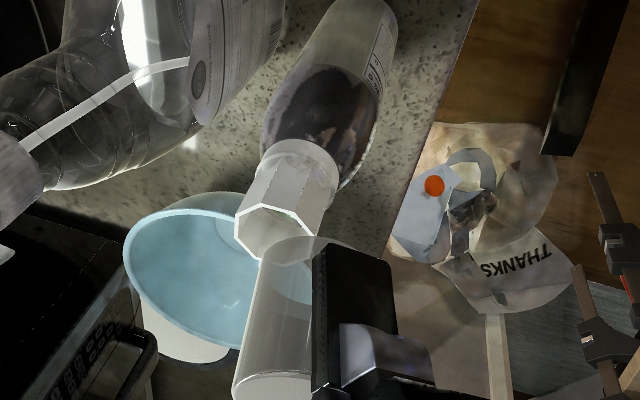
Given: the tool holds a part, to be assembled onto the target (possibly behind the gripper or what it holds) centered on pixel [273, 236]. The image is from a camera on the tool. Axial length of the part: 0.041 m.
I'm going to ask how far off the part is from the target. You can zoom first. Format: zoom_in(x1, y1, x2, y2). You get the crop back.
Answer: zoom_in(180, 70, 510, 400)
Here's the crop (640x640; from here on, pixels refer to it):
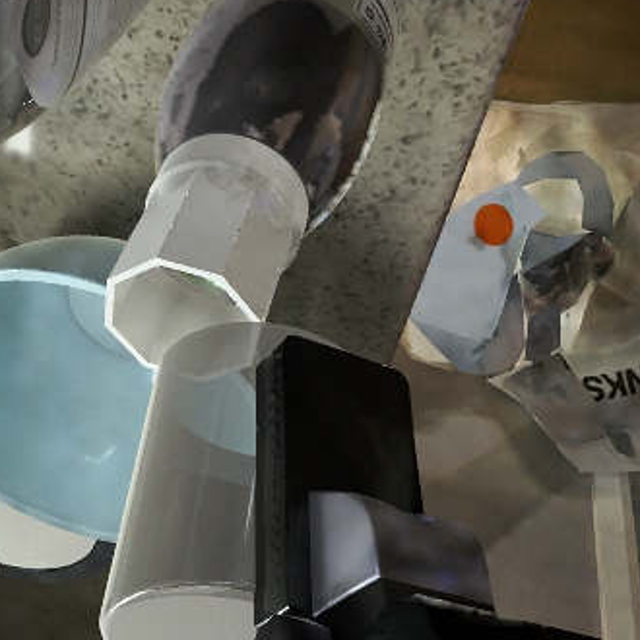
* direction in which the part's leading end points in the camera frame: [0.11, -0.68, 0.72]
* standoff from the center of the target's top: 15.1 mm
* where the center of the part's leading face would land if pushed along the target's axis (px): x=283, y=332
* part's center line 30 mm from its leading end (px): x=238, y=572
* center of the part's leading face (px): x=265, y=397

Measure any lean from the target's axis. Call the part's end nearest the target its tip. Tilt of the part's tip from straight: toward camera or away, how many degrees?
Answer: Toward, 2°

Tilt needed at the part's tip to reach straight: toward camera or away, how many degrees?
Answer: Away, 2°

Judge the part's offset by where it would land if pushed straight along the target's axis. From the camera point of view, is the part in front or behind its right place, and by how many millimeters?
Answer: In front, 6.6 mm

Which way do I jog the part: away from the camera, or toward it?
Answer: away

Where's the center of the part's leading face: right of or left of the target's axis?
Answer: right
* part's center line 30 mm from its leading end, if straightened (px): x=217, y=562

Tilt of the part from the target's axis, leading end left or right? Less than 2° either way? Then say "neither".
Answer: left

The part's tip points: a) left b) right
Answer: a
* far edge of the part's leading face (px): x=239, y=456
